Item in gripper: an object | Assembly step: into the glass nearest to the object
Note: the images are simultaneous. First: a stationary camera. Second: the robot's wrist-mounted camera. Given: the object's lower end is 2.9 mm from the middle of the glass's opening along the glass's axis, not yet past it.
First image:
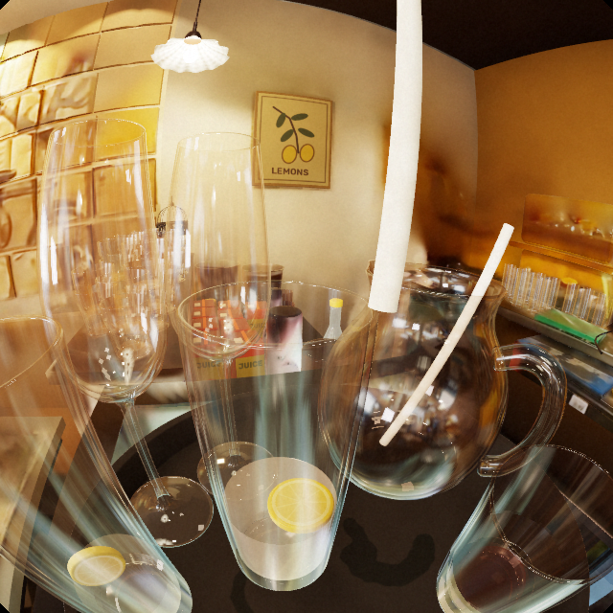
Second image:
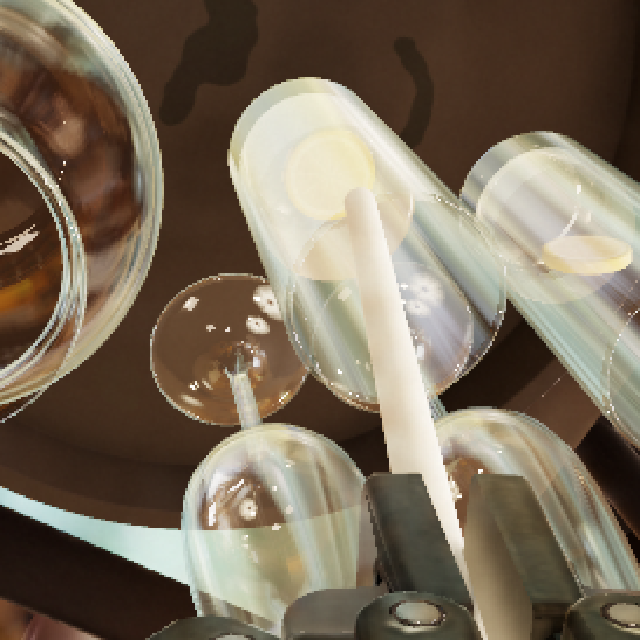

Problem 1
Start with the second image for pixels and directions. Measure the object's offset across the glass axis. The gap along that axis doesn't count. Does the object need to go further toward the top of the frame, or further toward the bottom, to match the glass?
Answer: Further toward the bottom
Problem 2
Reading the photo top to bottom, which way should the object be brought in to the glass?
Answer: Toward the bottom
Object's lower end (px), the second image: [359, 202]
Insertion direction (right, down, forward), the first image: [-0.03, 0.95, 0.32]
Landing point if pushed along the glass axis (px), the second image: [357, 199]
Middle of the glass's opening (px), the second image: [396, 302]
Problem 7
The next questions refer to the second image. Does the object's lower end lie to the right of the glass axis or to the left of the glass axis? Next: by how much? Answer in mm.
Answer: Left, 12.1 mm
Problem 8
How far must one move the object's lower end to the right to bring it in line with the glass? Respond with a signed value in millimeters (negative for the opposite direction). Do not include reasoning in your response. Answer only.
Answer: 12.1
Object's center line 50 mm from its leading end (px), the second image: [372, 264]
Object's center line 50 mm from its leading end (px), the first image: [405, 128]
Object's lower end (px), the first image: [382, 308]
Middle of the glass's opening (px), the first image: [277, 303]
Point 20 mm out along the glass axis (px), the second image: [414, 328]
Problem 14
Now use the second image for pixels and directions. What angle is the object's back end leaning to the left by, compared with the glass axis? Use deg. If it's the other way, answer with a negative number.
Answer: 8
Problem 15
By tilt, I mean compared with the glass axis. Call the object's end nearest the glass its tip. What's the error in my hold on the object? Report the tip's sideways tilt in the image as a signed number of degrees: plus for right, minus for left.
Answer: 8°
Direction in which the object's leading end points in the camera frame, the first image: [-0.13, 0.97, 0.22]
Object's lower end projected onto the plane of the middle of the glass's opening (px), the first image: [381, 318]
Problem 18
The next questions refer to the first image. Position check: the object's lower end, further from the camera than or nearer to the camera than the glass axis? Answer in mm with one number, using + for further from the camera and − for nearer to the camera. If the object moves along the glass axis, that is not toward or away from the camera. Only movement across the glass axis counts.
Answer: -7.8
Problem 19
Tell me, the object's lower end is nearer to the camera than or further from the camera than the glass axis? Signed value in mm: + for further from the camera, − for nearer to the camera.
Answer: -7.8
